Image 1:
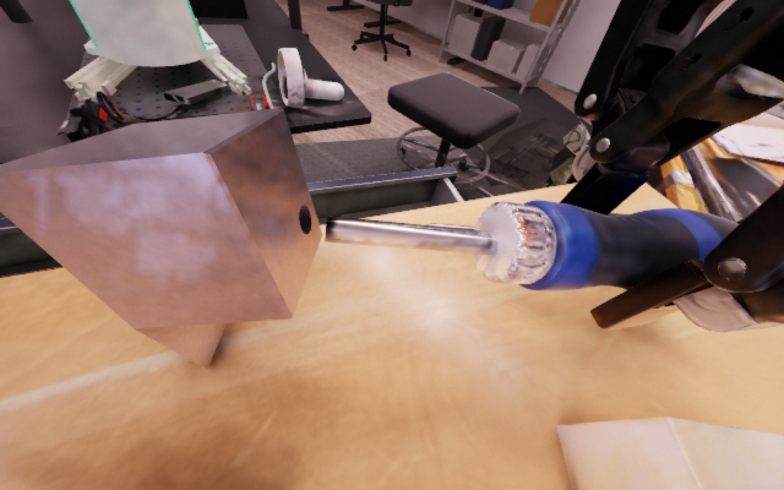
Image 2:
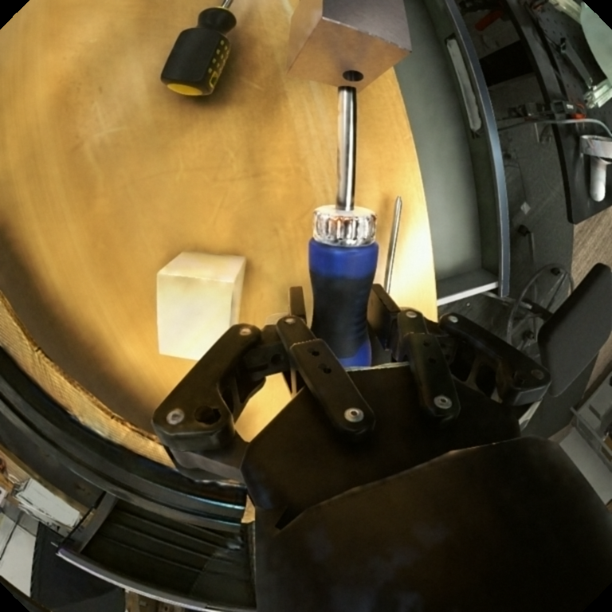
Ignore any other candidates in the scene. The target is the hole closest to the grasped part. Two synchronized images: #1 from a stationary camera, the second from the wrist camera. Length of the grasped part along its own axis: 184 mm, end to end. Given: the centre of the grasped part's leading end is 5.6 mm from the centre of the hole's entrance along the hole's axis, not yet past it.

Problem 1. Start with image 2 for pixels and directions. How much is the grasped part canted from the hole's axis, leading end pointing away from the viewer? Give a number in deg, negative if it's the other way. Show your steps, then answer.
If it were straight, the grasped part would be seen about 57° from end-on
It's seen about 75° from end-on
Its rear end leans 75 - 57 = 18° away from the viewer, so its leading end points toward the viewer
So: -18
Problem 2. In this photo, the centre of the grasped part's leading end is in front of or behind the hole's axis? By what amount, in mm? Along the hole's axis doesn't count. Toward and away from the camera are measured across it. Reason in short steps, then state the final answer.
Image 2: leading end at [347, 87], hole at [353, 76]
Image 1: leading end at [325, 229], hole at [305, 219]
Let g be the gap along the axis, d the offset away from image 2's camera, and s the offset to the right in image 2
s ≈ -2.6 mm
In image 2 it looks 5.6 mm out along the axis: 0.81 g + 0.59 d + 0.01 s = 5.6
In image 1 it looks 3.3 mm across the axis (down is positive): 0.53 d - 0.85 s = 3.3
Solving: g = 5.4 mm, d = 2.1 mm
So: Behind, 2.1 mm
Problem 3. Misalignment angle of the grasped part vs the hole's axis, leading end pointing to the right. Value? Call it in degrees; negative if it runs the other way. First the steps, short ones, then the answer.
Leading end at [347, 87]
50 mm back along its center line: [345, 195]
If it were straight, that would be at [345, 194]
The difference has a component of 0.8 px to the left
At about 2.38 px/mm, that's 0.8 / 2.38 = 0.3 mm
Its rear end leans asin(0.3 / 50) = 0° that way
So: 0
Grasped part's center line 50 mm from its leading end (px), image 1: [475, 241]
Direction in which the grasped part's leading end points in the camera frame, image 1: [-0.97, -0.07, -0.24]
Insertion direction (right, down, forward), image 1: [-1.00, 0.08, 0.05]
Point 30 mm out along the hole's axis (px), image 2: [353, 133]
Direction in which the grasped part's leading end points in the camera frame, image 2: [0.00, -0.87, -0.49]
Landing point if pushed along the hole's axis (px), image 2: [346, 78]
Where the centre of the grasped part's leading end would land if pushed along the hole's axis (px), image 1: [307, 230]
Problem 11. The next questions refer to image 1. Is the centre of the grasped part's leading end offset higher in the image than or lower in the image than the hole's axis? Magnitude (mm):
Lower, 3.2 mm
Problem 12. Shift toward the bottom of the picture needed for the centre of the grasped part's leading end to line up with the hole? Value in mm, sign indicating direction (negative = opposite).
-3.2
